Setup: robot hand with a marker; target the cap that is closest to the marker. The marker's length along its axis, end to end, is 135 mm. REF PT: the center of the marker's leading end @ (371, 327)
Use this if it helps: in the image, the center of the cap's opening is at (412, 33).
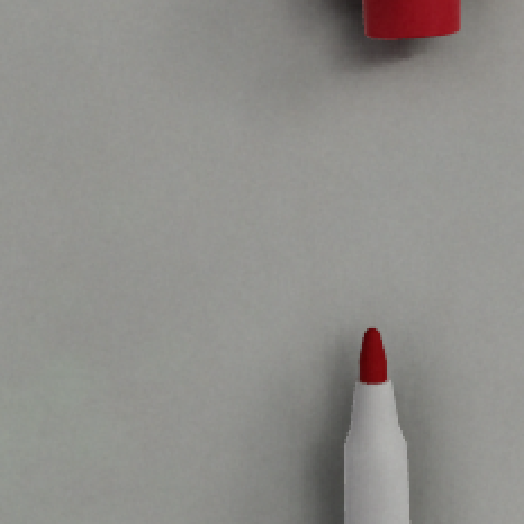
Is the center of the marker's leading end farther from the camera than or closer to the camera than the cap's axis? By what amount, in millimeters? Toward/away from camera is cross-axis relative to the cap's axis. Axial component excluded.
Hard to tell from this view: probably between 6.0 mm closer and 5.0 mm farther. I'd look again from closer, or from another side.
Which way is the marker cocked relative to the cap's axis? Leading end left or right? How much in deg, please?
1 degree right
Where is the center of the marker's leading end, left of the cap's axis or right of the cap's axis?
left
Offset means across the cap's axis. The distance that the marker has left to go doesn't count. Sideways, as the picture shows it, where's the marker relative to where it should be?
Too far left
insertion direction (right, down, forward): [-0.07, -0.93, -0.35]
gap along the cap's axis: 34.2 mm
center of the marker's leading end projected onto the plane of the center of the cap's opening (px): (359, 39)
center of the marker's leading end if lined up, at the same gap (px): (420, 318)
